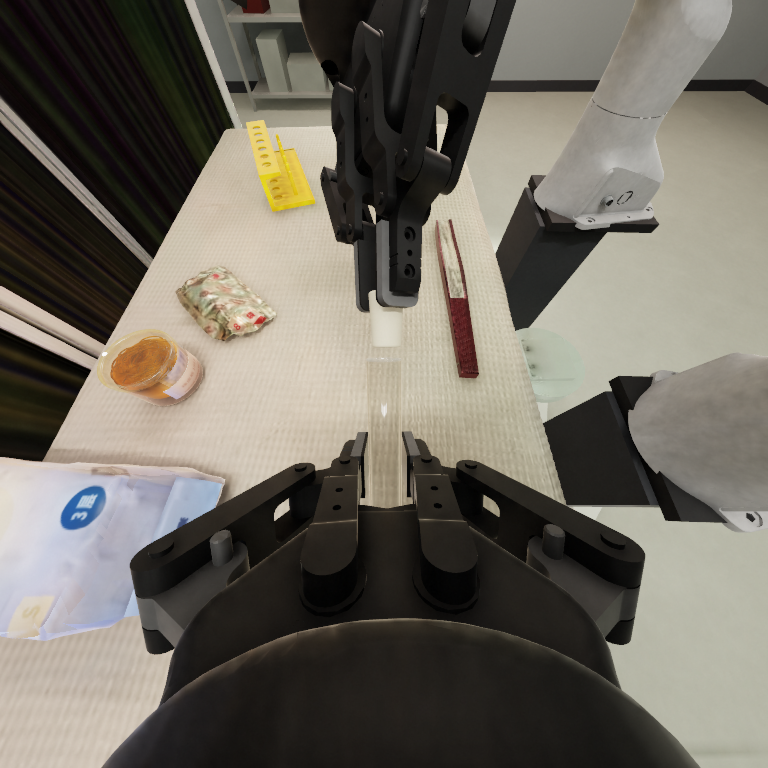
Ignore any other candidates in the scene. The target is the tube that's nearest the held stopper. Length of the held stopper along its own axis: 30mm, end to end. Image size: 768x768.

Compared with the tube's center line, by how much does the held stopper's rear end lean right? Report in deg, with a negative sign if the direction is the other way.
0
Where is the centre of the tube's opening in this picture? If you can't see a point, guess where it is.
[383, 358]
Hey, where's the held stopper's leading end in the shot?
[386, 347]
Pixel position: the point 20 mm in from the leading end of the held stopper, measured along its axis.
[386, 311]
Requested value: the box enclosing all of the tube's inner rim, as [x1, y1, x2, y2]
[368, 357, 399, 359]
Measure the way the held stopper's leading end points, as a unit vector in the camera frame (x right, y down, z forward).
[0.02, 0.99, 0.16]
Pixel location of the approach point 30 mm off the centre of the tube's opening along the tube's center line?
[382, 303]
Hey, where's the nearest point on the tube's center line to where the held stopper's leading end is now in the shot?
[383, 347]
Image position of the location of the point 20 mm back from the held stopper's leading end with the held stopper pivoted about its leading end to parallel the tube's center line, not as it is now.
[386, 311]
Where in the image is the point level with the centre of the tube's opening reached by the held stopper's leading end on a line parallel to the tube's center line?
[386, 358]
